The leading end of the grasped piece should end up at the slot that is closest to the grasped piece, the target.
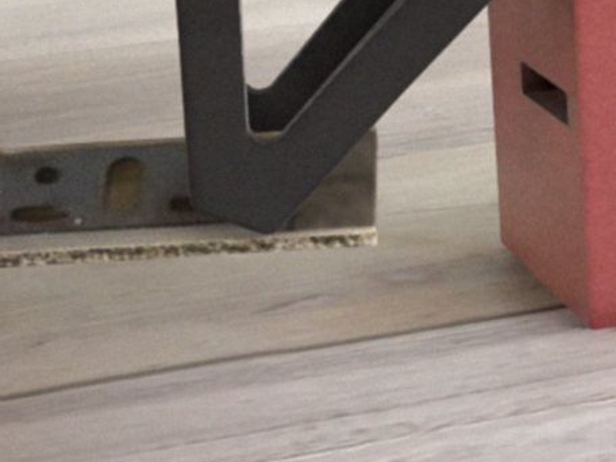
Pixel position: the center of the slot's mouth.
(543, 92)

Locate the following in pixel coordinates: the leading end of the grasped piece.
(376, 184)

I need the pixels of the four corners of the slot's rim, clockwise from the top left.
(520, 60), (566, 92), (568, 126), (522, 92)

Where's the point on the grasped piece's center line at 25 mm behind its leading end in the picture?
(227, 193)

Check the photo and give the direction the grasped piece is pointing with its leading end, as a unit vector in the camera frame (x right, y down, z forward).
[1.00, -0.06, 0.00]

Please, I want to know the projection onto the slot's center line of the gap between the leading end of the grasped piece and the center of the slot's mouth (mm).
31.3

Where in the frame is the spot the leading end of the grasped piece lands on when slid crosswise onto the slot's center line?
(365, 112)

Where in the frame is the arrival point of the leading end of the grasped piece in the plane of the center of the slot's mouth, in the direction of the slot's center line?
(556, 163)

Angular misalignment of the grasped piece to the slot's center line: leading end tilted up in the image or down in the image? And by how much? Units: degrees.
3° down

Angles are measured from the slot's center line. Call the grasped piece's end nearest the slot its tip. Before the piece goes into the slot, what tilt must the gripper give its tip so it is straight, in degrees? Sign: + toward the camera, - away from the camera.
-14°

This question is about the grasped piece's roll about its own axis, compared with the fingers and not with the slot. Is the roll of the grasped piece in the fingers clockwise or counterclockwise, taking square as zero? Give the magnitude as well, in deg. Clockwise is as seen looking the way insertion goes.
29° clockwise

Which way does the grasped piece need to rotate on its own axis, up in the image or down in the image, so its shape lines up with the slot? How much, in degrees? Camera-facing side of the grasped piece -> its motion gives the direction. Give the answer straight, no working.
28° up

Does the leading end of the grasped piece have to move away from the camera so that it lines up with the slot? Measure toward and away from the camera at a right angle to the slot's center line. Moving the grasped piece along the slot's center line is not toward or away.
Yes

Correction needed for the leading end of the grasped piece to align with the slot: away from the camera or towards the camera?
Away
